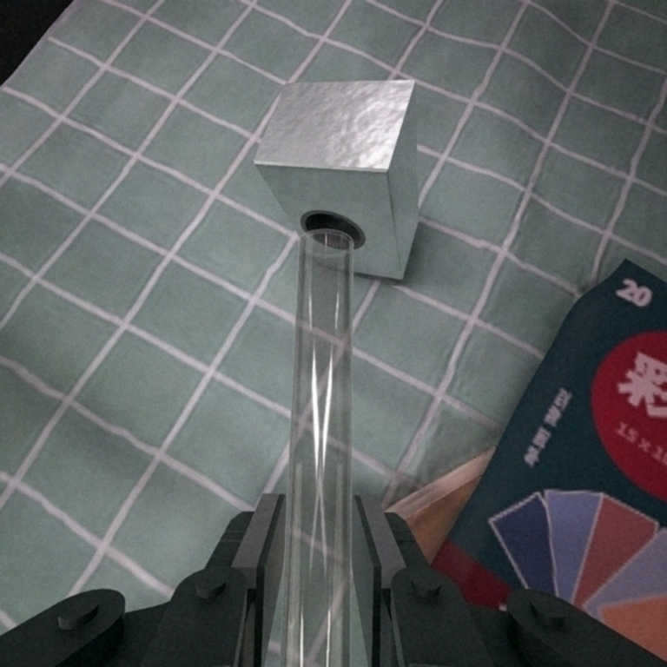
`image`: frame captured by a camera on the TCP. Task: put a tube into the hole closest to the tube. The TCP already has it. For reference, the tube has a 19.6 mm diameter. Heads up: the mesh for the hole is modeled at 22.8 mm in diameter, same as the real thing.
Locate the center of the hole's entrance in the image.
(332, 231)
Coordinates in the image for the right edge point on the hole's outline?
(359, 241)
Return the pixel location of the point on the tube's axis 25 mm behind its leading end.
(324, 311)
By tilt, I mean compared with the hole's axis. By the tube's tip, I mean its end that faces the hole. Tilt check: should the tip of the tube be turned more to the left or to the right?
right
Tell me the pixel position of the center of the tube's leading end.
(326, 242)
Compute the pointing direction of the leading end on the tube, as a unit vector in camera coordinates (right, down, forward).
[0.02, -0.97, 0.22]
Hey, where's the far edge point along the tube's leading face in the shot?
(322, 255)
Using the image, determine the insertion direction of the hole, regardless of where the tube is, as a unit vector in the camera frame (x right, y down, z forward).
[0.29, -0.93, 0.22]
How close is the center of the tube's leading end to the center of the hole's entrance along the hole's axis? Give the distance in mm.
12 mm
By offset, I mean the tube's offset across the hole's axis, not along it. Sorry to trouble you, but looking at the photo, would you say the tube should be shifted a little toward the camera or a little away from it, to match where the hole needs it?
away
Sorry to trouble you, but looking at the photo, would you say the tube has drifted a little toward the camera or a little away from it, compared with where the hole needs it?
toward
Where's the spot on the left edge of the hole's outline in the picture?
(305, 221)
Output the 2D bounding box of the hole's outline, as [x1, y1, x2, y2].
[305, 213, 360, 247]
